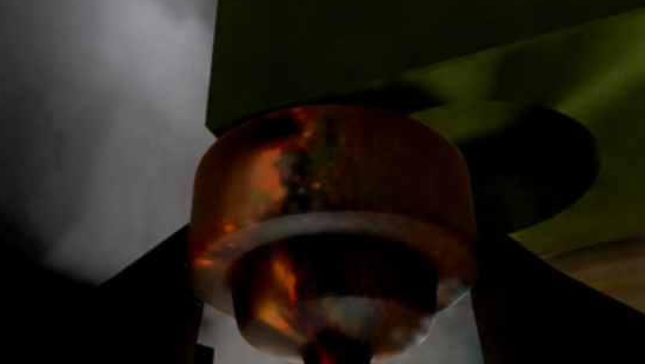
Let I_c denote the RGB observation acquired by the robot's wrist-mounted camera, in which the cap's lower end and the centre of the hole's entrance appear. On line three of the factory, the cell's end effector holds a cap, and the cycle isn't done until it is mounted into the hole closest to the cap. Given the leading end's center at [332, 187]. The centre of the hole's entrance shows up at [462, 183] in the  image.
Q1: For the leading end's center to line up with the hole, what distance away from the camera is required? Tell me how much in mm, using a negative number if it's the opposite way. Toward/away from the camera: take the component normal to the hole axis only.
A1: +6
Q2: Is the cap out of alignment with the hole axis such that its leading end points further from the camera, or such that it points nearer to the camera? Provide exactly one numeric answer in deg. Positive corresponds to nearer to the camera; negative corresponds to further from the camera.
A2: -1.8
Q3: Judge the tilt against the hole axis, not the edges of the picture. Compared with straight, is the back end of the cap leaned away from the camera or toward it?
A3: Toward the camera
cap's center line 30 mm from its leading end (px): [334, 326]
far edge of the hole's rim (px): [459, 242]
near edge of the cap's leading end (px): [312, 103]
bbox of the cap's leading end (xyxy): [195, 102, 468, 250]
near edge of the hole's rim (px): [466, 102]
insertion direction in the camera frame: [-0.04, -0.80, 0.60]
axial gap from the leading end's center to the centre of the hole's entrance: 2 mm
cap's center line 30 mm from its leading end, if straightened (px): [336, 328]
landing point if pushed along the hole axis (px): [332, 181]
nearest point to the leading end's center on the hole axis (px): [463, 190]
